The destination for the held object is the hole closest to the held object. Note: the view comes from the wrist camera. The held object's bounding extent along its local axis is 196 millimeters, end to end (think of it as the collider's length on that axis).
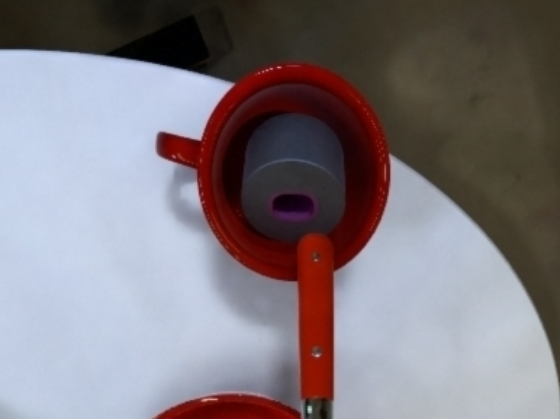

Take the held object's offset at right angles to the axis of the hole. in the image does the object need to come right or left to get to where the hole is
left
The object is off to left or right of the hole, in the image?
Right
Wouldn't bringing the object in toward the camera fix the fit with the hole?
Yes
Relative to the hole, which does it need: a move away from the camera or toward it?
toward
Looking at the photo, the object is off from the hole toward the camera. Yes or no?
No
